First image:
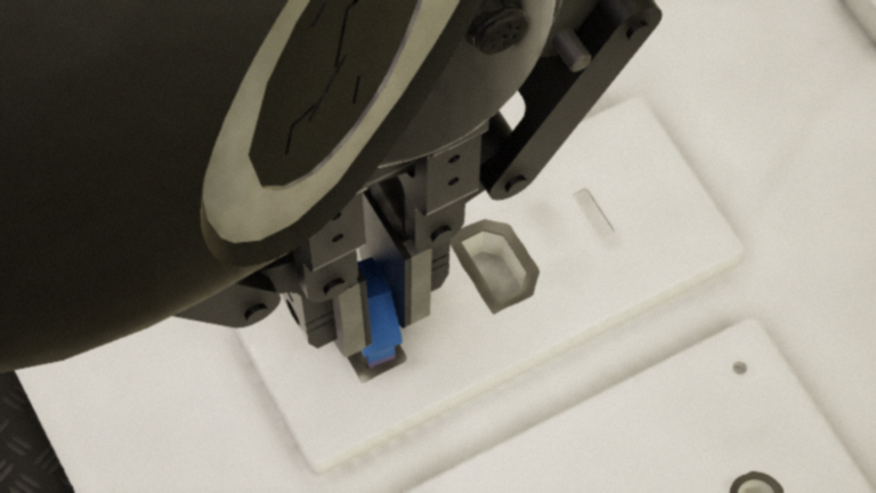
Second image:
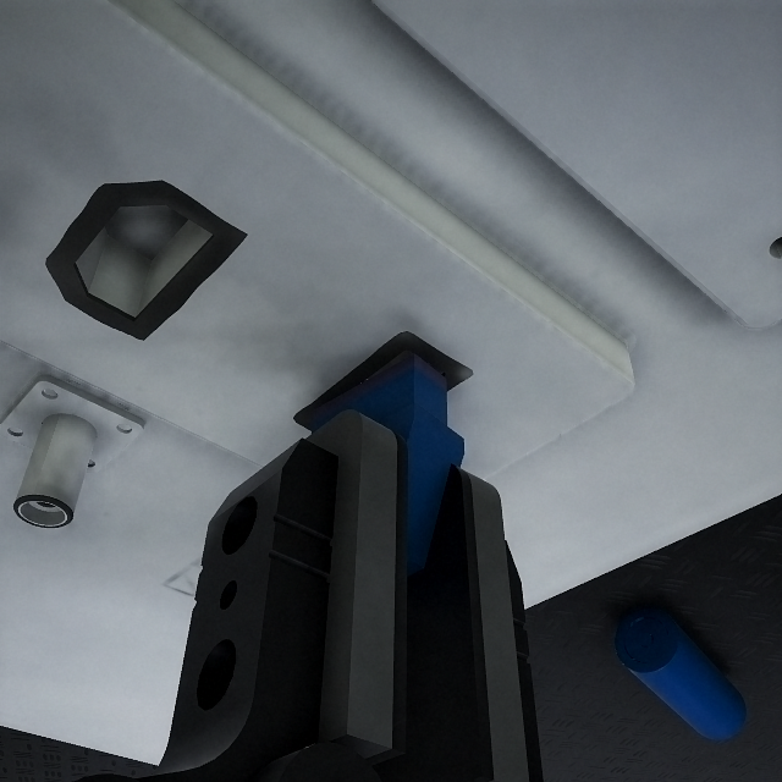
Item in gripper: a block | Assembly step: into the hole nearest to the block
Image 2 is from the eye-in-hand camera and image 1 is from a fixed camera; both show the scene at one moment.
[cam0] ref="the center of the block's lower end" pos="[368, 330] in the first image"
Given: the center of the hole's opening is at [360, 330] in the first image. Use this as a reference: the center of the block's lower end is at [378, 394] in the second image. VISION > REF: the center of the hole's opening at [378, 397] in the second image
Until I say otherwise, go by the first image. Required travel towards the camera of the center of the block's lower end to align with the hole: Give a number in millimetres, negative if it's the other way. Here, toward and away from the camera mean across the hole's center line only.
-1
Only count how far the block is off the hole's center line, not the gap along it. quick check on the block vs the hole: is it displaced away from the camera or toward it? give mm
toward the camera, 1 mm
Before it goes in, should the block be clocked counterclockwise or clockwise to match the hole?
counterclockwise
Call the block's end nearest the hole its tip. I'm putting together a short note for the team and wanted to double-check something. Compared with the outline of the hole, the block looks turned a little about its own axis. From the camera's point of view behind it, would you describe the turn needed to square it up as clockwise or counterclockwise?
Counterclockwise
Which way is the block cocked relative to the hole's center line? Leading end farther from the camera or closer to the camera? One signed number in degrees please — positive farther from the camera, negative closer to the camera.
-1
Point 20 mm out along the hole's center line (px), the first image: [358, 292]
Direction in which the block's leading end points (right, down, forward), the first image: [0.01, 0.48, 0.88]
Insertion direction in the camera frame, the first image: [-0.01, 0.46, 0.89]
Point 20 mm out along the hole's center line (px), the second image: [375, 522]
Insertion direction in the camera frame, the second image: [0.01, -0.76, 0.65]
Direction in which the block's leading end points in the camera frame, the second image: [0.03, -0.77, 0.64]
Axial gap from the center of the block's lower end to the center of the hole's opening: 1 mm
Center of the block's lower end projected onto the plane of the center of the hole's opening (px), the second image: [378, 388]
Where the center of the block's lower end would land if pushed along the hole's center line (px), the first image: [368, 332]
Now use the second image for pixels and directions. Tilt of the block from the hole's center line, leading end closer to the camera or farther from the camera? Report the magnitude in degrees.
Closer, 1°
